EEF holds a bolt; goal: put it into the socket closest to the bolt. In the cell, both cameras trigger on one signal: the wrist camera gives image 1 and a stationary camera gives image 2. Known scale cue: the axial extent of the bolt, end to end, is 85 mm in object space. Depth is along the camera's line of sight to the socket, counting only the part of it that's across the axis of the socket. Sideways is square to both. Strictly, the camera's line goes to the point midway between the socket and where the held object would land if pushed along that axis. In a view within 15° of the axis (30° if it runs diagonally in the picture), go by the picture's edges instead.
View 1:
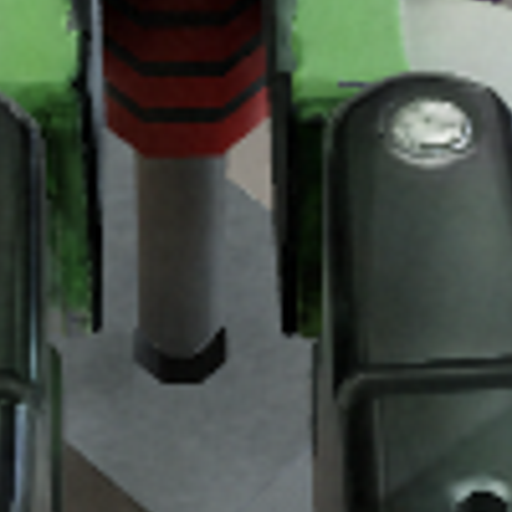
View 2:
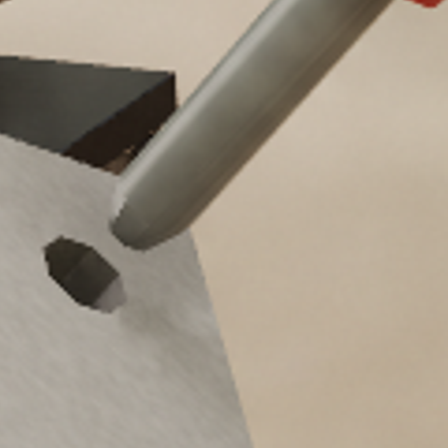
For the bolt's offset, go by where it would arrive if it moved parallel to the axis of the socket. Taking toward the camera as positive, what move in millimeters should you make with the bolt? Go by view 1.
-2.3 mm
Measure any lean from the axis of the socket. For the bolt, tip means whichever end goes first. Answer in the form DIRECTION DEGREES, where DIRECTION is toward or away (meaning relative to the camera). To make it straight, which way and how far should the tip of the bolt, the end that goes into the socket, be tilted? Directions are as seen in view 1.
away 2.4
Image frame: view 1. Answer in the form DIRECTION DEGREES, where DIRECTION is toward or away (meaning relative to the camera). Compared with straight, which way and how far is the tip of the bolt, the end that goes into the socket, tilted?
toward 2.4
